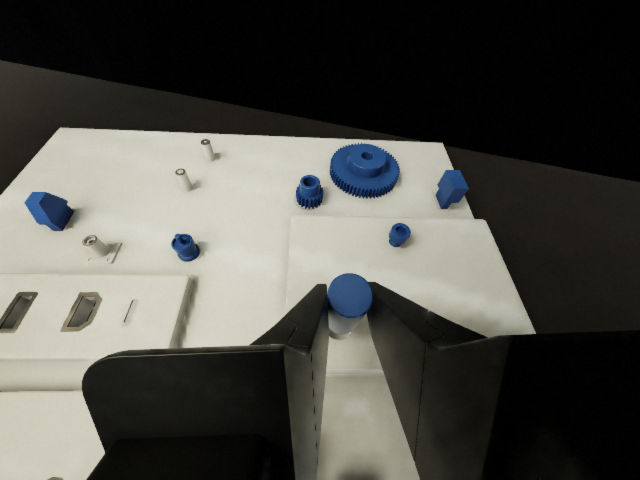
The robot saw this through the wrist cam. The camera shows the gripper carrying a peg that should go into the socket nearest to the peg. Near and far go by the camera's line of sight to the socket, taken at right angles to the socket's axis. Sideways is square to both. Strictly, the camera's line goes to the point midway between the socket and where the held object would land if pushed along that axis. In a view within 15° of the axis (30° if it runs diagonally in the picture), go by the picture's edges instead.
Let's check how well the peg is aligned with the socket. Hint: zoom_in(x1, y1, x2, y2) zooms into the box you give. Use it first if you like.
zoom_in(290, 260, 430, 400)
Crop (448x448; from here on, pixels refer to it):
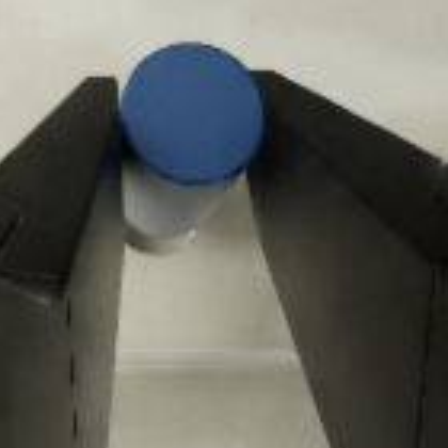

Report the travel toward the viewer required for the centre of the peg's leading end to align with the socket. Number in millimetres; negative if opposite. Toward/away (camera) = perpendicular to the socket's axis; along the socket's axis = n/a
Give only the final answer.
-2

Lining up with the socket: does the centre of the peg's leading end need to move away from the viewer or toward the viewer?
Away

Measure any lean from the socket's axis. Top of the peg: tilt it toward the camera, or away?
Away

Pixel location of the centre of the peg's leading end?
(165, 186)

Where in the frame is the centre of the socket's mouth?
(154, 206)

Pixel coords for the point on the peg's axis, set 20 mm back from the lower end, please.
(174, 162)

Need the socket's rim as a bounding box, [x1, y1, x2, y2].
[108, 160, 199, 254]

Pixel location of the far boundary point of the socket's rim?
(170, 164)

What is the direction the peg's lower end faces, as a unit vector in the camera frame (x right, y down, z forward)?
[0.01, 0.44, 0.90]

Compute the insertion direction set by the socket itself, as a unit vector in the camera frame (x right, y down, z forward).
[-0.05, 0.55, 0.83]

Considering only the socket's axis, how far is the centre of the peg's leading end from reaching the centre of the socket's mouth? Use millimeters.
20 mm

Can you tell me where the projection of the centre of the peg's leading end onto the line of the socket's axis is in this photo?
(167, 172)

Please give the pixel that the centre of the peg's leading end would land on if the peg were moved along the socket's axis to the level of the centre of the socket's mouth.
(151, 219)

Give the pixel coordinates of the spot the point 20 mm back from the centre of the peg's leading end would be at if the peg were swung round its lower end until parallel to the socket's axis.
(182, 144)
